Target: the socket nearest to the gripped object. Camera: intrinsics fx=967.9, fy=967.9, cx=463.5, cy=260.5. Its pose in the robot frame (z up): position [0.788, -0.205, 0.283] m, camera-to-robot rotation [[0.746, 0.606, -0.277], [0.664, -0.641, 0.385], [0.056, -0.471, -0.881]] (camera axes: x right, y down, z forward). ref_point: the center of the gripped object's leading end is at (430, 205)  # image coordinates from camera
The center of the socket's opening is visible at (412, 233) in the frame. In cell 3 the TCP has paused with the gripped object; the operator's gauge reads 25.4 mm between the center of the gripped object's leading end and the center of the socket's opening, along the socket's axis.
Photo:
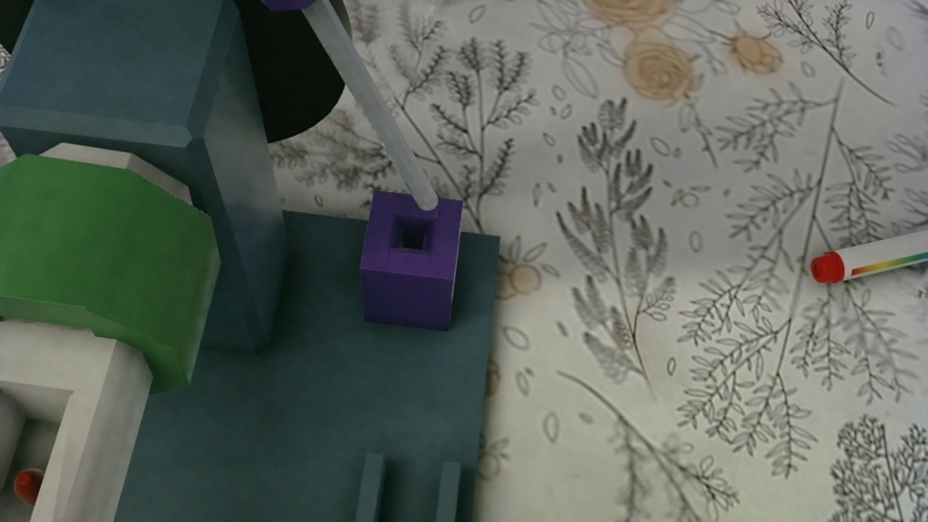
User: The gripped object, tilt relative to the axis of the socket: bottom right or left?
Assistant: right

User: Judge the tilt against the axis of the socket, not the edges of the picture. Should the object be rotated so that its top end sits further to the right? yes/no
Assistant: yes

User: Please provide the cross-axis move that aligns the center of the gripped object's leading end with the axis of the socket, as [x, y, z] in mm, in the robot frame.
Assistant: [-7.2, 1.6, 0.0]
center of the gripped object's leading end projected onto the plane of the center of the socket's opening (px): (427, 252)
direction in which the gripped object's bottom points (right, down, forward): [0.25, 0.43, 0.87]
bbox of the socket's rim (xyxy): [390, 214, 435, 253]

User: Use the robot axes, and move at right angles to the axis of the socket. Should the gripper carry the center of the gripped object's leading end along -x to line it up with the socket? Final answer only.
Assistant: yes

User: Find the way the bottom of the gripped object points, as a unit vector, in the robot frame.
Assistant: [0.21, 0.22, -0.95]

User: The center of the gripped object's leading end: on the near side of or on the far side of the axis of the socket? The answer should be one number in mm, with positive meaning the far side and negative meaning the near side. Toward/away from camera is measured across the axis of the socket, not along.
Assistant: -6.0

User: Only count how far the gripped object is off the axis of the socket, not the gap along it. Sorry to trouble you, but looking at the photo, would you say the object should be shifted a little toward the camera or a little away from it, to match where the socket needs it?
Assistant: away

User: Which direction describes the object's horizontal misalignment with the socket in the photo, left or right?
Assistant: Right

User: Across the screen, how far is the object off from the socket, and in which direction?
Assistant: 4.4 mm to the right
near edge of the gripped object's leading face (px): (430, 213)

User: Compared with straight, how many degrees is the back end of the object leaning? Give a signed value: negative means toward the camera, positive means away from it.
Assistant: -2°
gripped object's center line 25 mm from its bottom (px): (400, 153)

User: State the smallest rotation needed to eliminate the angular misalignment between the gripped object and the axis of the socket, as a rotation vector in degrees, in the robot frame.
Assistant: [-13, 12, 0]
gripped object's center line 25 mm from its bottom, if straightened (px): (432, 148)
